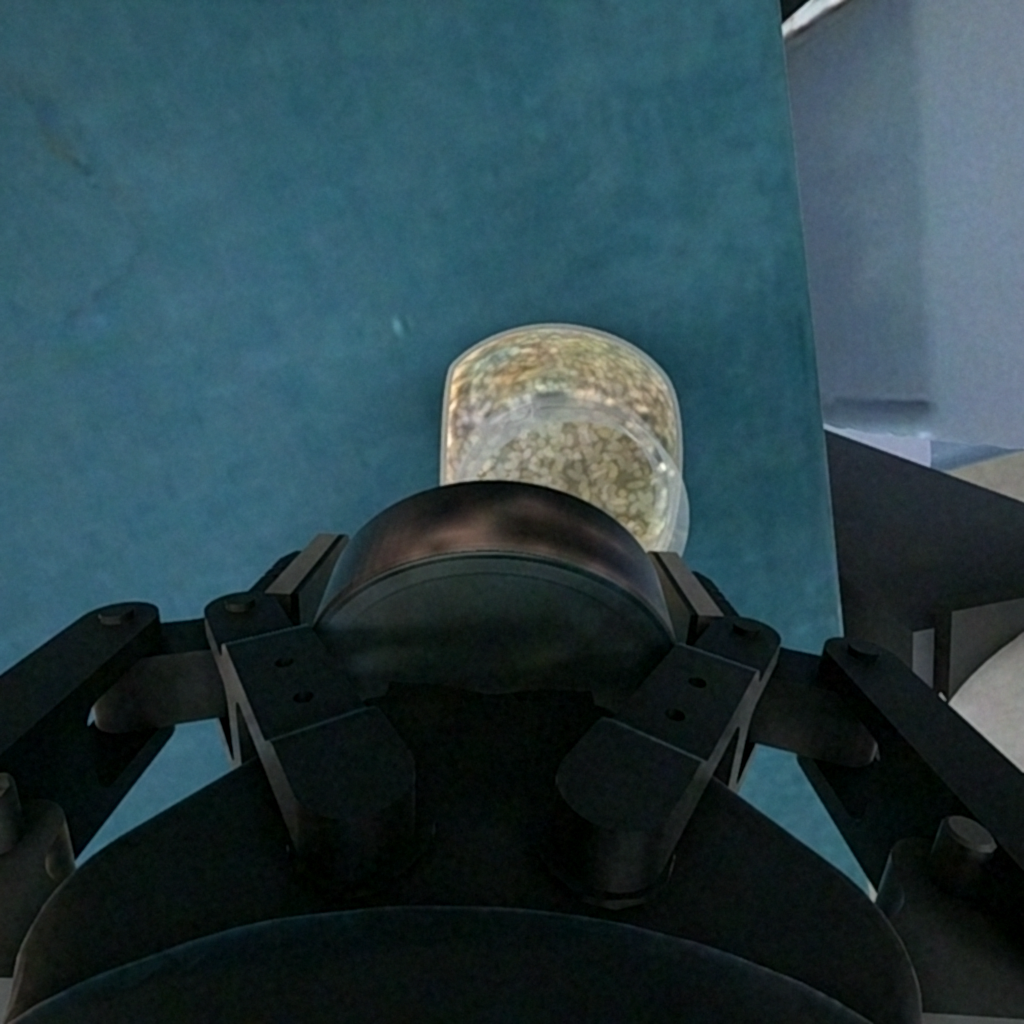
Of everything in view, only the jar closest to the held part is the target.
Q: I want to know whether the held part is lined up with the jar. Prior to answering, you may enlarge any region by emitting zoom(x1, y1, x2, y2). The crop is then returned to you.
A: zoom(120, 230, 750, 860)
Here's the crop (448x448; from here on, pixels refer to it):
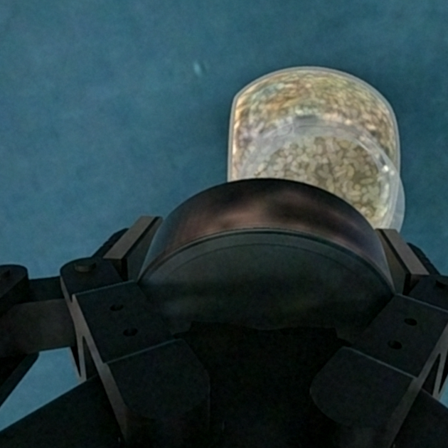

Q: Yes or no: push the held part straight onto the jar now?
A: No. Swing the held part's rear end 4° right and 14° to the near side, pivoting on its leading end. Move the held part 19.4 mm right and 3.1 mm to the near side. Then guide it straight on.

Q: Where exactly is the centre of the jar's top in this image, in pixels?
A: (319, 212)

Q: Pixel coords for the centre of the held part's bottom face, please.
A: (267, 276)

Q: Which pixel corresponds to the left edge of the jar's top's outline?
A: (235, 225)

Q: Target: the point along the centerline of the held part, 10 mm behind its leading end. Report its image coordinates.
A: (266, 303)

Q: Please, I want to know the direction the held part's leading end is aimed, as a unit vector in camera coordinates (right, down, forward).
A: [0.01, -0.55, 0.83]

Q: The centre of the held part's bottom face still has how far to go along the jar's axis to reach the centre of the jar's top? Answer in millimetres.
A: 34.5 mm

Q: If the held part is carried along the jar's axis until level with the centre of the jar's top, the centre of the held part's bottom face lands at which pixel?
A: (267, 228)

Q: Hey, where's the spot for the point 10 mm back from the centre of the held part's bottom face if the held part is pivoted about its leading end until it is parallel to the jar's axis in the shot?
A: (267, 295)
